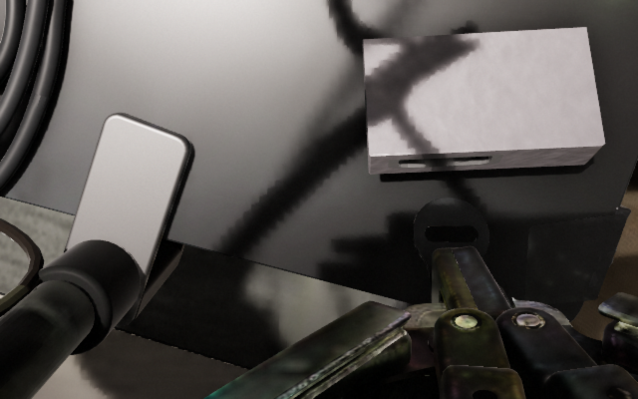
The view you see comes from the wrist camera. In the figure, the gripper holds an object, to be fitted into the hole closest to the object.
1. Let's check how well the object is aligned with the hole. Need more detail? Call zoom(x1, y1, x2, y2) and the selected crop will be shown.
zoom(340, 110, 530, 300)
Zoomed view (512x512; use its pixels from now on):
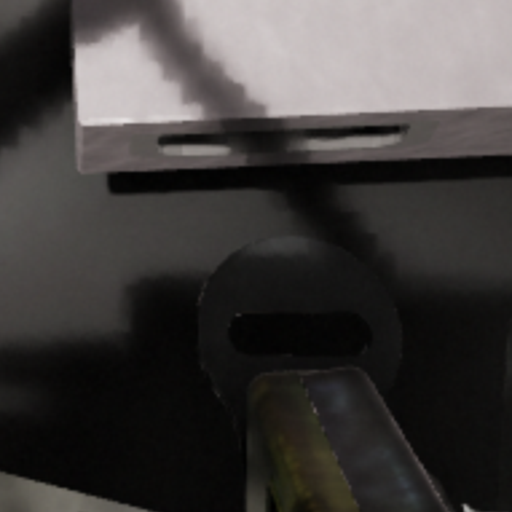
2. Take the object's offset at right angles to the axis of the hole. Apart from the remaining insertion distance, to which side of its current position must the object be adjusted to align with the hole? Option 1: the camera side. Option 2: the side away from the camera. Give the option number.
2
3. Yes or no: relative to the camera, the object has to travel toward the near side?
No
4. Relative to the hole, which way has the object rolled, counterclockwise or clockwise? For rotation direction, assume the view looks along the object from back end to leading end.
clockwise
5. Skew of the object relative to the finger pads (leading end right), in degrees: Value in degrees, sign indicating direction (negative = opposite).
0
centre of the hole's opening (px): (280, 141)
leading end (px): (289, 235)
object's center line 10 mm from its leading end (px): (296, 329)
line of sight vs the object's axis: 73 deg
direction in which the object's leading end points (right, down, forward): [-0.01, -0.95, 0.30]
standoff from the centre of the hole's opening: 11.2 mm
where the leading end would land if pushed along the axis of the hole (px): (281, 133)
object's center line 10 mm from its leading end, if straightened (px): (297, 329)
